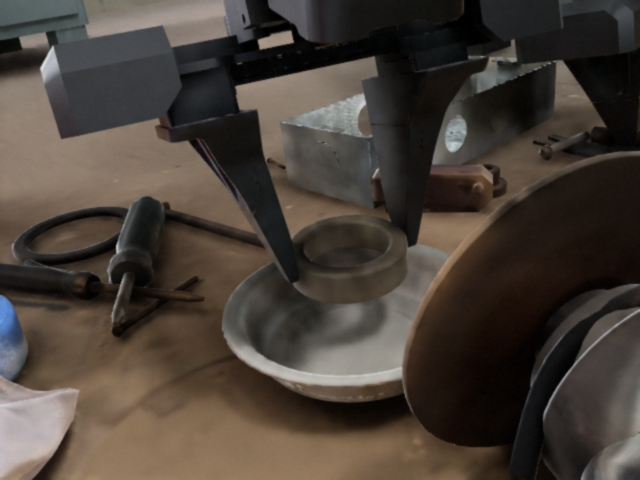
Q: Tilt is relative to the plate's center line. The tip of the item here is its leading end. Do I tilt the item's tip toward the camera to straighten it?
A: Yes.
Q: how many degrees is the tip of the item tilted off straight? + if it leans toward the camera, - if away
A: -4°
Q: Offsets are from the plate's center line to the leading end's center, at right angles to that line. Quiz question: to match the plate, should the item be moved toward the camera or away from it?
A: Toward it
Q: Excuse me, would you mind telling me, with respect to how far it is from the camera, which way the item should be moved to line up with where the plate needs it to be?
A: Nearer the camera
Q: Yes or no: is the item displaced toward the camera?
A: No
